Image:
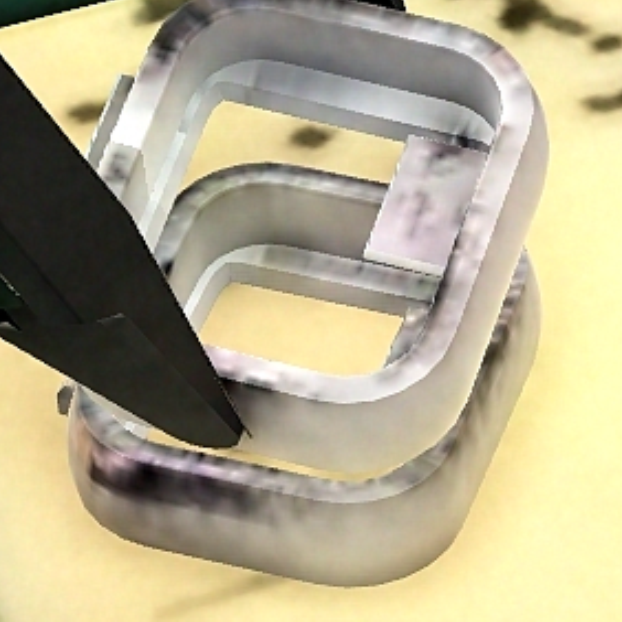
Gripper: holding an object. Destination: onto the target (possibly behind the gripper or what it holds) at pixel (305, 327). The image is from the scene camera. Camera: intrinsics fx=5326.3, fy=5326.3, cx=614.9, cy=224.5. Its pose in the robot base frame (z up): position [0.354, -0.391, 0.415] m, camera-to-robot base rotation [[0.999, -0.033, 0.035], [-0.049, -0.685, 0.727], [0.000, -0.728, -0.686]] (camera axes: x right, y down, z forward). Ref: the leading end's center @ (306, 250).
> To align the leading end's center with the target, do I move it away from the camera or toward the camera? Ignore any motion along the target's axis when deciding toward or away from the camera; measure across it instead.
away

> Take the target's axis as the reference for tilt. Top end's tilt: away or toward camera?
toward

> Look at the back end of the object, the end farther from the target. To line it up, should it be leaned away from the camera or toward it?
Away

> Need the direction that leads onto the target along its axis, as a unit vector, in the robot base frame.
[0.00, 0.00, -1.00]

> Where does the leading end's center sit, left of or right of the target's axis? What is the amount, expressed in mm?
0.6 mm right

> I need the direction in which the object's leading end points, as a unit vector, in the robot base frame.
[0.02, 0.22, -0.97]

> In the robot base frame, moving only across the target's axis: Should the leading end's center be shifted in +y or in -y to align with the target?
+y

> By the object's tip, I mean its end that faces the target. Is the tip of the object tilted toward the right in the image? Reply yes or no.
yes

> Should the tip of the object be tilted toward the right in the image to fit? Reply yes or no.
no
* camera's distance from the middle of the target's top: 56.1 cm
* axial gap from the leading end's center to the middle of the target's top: 17.6 mm
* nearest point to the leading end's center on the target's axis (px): (298, 205)
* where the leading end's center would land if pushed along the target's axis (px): (313, 373)
